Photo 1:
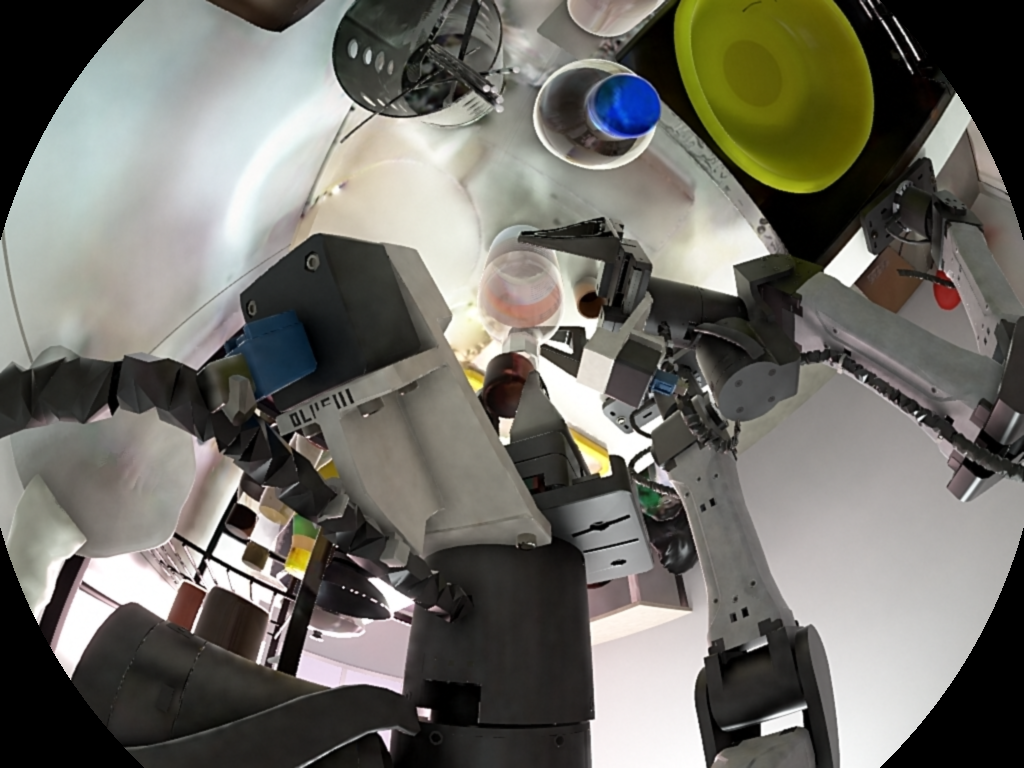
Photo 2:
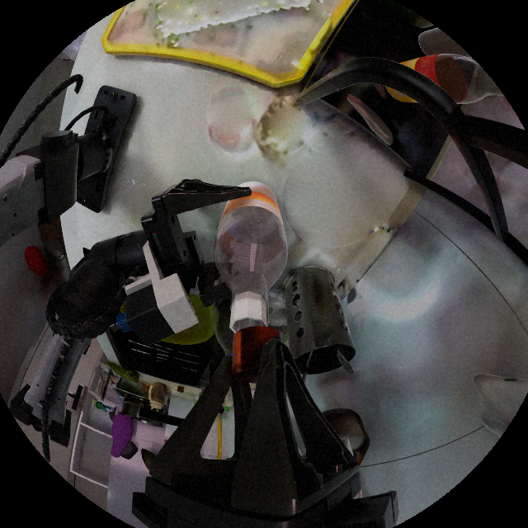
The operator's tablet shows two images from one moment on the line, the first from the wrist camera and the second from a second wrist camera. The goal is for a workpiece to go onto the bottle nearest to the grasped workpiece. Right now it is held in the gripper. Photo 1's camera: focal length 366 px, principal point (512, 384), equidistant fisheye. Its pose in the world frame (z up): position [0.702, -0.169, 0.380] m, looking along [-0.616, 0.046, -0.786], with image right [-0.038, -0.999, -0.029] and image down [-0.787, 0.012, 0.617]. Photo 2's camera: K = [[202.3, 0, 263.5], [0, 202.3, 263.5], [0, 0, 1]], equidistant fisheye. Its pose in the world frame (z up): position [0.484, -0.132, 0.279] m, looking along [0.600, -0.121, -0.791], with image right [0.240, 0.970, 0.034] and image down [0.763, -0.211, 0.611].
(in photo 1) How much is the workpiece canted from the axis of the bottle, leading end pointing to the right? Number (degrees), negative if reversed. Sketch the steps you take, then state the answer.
Leading end at (510, 373)
20 mm back along its center line: (508, 395)
If it were straight, that would be at (509, 397)
The difference has a component of 0.8 px to the left
At about 1.96 px/mm, that's 0.8 / 1.96 = 0.4 mm
Its rear end leans asin(0.4 / 20) = 1° that way, so its leading end points to the right
So: +1
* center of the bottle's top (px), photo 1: (520, 365)
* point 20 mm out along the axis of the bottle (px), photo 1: (519, 387)
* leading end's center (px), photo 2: (257, 338)
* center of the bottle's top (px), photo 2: (248, 327)
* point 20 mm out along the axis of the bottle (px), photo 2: (247, 357)
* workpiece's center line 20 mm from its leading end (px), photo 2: (258, 370)
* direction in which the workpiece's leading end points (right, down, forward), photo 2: [-0.06, -0.64, 0.77]
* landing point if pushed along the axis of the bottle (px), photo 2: (257, 326)
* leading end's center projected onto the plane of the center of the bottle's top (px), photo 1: (510, 364)
